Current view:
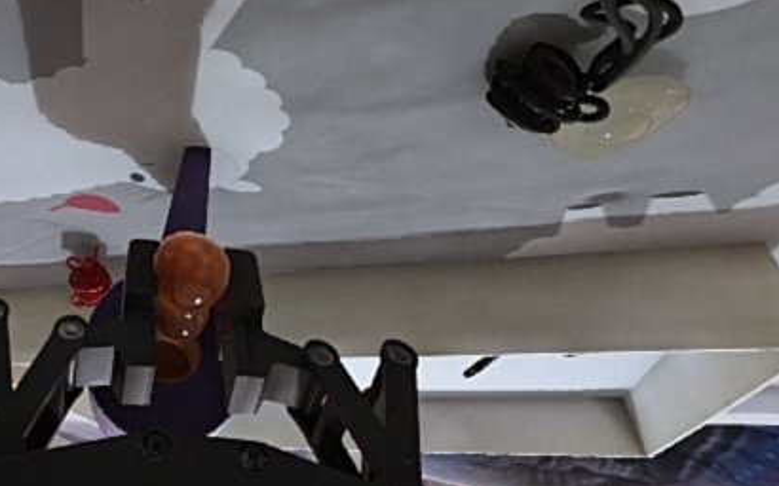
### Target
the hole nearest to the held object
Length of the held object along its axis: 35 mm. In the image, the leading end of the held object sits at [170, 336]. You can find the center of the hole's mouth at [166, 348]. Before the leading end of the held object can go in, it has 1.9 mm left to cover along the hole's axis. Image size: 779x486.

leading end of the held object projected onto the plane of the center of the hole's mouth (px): [170, 338]
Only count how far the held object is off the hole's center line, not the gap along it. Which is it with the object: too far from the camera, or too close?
Too far from the camera, 2.5 mm.
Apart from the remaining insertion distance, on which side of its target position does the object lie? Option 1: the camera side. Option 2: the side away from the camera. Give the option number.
2
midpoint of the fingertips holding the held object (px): [187, 274]
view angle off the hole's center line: 15°
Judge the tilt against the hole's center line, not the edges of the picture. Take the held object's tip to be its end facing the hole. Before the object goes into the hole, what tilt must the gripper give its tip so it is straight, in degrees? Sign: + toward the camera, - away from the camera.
-18°
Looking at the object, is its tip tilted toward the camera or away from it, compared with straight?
toward
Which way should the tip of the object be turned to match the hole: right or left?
Right
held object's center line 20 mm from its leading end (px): [184, 288]
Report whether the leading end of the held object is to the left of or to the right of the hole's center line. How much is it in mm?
0.5 mm right
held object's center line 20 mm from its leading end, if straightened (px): [176, 312]
